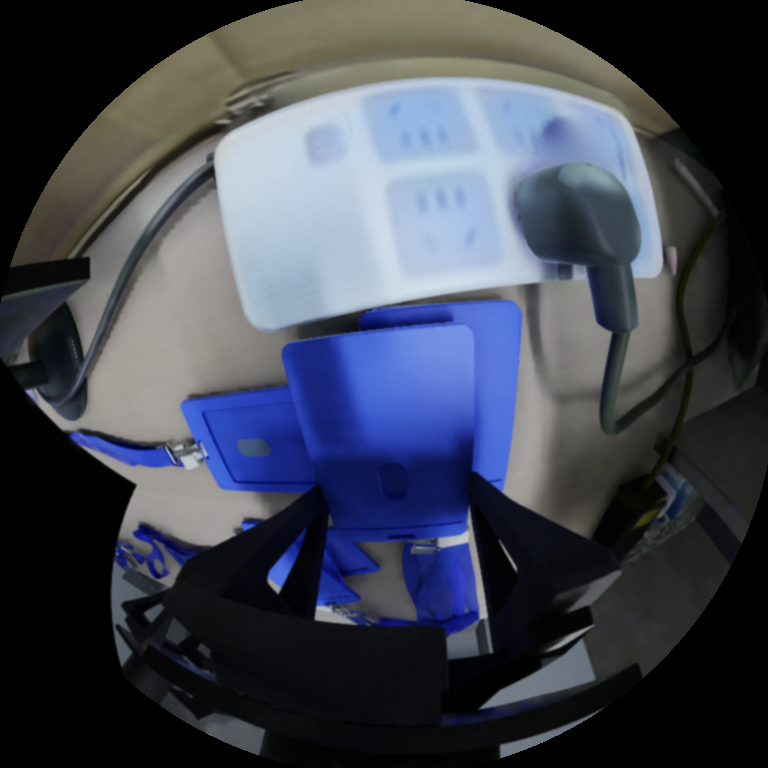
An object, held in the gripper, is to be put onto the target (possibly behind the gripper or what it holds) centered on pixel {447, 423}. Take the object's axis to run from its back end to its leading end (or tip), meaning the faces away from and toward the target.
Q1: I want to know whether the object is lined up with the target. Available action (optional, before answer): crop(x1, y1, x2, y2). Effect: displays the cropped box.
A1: crop(160, 270, 590, 700)
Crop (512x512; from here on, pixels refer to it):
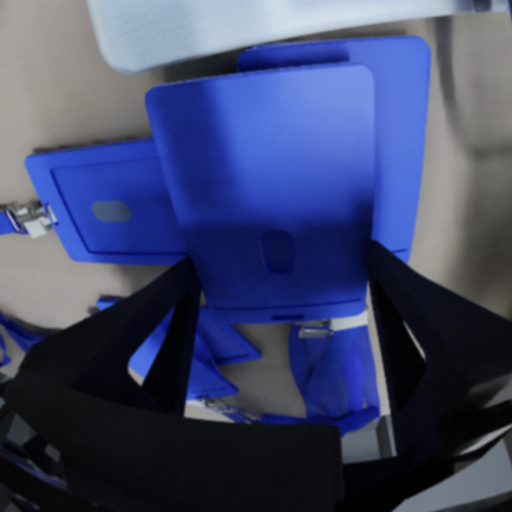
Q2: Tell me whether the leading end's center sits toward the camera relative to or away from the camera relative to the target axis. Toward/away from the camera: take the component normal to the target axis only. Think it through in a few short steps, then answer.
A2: Leading end at (275, 224), target at (342, 182)
Gap along the axis ≈ 16.9 mm
Pushed straight on, it lands at (276, 199)
Its miss has a component of 5.4 px away from the camera
Scale that way ≈ 2.11 px/mm
Offset = 5.4 / 2.11 = 2.6 mm
So: away
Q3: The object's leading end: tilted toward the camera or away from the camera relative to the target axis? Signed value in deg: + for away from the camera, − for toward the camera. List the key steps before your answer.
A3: Leading end at (275, 224)
10 mm back along its center line: (274, 242)
If it were straight, that would be at (275, 243)
The difference has a component of 0.3 px toward the camera
At about 2.25 px/mm, that's 0.3 / 2.25 = 0.1 mm
Its back end leans asin(0.1 / 10) = 1° that way, so its leading end points away from the camera
So: +1
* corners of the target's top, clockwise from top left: (233, 51), (428, 34), (409, 266), (271, 284)
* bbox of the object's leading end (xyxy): [146, 59, 370, 317]
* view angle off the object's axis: 37°
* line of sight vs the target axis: 32°
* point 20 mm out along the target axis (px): (352, 211)
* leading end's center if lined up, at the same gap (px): (351, 206)
